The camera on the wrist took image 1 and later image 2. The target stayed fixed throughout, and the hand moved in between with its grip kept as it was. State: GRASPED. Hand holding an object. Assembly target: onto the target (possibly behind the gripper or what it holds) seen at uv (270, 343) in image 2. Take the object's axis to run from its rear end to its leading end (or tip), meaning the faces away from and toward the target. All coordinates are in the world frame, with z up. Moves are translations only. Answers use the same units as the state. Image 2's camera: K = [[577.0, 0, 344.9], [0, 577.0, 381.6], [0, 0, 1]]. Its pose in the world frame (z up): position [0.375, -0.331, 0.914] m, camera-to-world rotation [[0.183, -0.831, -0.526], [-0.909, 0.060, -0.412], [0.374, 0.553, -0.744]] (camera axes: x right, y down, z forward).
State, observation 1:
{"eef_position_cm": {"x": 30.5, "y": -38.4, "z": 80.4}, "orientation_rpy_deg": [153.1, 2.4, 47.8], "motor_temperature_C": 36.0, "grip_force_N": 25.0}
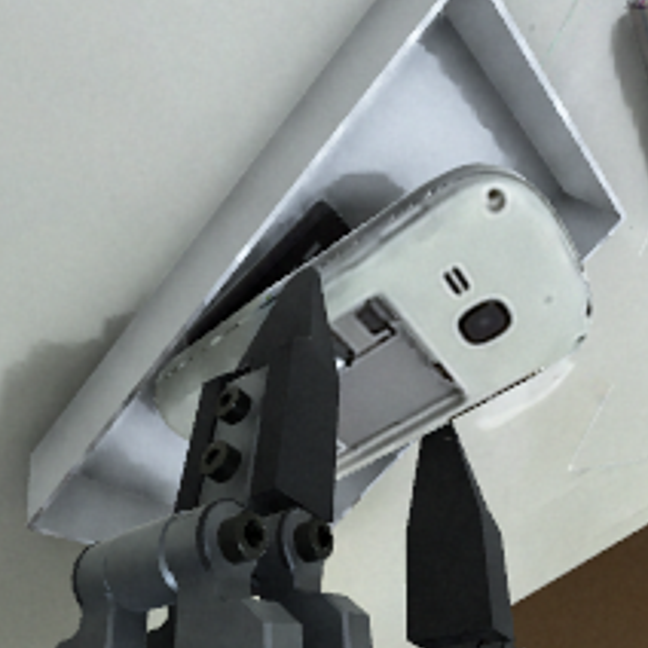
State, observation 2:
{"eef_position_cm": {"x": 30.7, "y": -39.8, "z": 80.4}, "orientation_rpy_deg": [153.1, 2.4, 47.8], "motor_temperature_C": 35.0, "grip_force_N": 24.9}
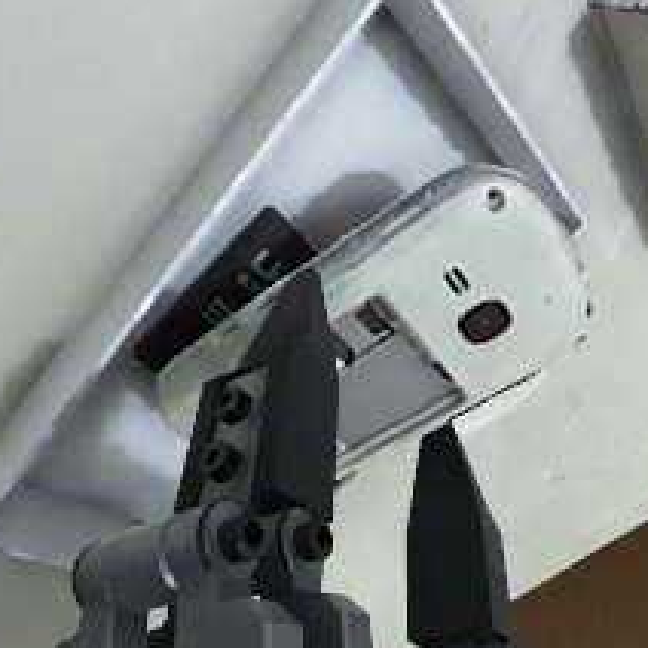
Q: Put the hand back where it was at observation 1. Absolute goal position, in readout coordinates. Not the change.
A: {"x": 30.5, "y": -38.4, "z": 80.4}
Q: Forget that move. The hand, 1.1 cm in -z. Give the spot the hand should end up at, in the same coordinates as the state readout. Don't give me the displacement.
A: {"x": 30.7, "y": -39.8, "z": 79.3}
